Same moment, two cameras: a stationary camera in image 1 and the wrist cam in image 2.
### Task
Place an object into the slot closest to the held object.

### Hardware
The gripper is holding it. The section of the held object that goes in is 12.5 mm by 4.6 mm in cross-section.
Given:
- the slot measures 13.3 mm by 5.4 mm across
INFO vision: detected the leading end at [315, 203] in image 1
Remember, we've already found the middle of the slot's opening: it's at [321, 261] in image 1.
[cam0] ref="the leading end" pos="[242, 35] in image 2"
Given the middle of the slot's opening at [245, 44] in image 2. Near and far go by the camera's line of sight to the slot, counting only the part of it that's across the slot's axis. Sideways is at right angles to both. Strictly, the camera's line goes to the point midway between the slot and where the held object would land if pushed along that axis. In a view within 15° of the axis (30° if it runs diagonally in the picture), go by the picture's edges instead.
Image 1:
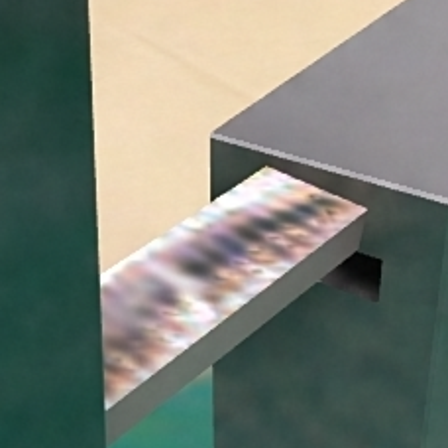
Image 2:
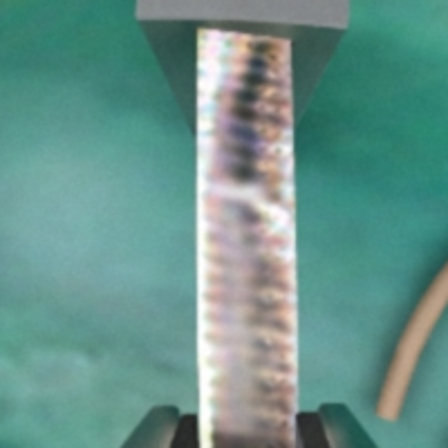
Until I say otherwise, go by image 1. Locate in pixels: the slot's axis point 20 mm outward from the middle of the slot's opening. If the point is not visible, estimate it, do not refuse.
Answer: [199, 356]

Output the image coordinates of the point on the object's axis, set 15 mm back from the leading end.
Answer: [229, 264]

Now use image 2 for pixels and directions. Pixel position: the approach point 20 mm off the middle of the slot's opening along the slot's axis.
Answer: [237, 172]

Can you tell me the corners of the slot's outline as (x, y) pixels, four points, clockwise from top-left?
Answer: [198, 37], [294, 42], [291, 52], [200, 47]

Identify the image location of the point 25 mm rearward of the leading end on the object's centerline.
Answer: [243, 207]

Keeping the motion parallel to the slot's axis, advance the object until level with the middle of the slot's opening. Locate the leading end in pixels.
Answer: [243, 29]

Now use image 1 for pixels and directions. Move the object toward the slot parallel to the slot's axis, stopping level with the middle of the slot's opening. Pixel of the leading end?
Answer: [321, 199]

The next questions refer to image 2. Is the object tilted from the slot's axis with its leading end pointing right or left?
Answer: Left

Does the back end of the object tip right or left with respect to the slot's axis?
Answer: Right

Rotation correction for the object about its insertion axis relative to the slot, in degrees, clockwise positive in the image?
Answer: -5

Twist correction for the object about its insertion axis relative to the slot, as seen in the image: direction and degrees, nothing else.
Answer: counterclockwise 5°

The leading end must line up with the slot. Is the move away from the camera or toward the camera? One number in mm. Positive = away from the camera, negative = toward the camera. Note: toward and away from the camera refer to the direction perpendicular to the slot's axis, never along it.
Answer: +7.5

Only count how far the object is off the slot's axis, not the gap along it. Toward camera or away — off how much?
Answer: 7.5 mm toward the camera.

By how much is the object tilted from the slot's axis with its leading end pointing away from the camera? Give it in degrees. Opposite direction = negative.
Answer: +6

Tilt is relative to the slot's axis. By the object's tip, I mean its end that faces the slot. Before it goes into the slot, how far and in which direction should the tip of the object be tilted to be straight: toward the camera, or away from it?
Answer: 6° toward the camera

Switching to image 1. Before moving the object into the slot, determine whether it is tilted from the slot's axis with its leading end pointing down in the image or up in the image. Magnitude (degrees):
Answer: 1 degree down

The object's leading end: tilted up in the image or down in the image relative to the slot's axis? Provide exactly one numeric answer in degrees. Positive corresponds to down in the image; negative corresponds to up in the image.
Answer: +1

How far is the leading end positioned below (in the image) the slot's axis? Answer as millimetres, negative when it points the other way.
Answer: -5.1

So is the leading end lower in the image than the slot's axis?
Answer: No
